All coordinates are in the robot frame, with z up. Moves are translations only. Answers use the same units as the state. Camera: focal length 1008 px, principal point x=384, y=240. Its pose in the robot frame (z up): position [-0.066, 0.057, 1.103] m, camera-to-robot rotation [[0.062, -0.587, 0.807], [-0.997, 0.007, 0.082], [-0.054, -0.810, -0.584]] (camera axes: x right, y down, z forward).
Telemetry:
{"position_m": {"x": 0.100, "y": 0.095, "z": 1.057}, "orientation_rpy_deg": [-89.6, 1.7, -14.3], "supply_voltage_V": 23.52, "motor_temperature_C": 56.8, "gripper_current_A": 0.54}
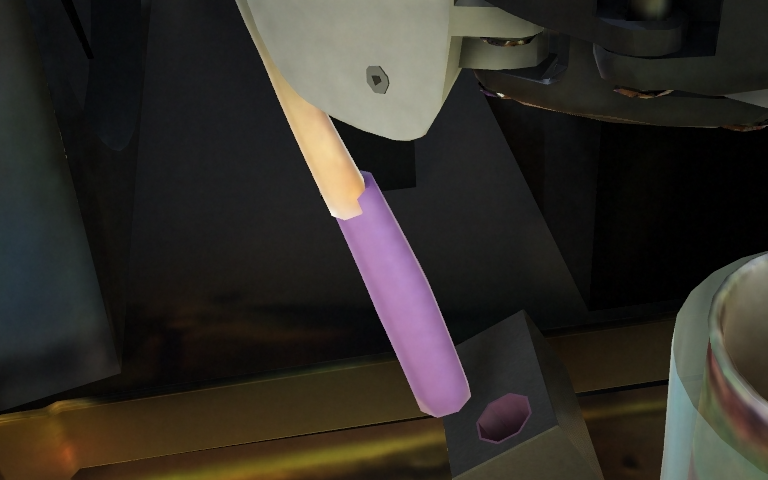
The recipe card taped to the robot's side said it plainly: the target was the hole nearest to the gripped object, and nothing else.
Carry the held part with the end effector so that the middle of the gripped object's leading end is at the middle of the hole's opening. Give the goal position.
{"x": 0.099, "y": 0.081, "z": 1.051}
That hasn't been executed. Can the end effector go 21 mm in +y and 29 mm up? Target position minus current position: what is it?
{"x": 0.000, "y": 0.021, "z": 0.029}
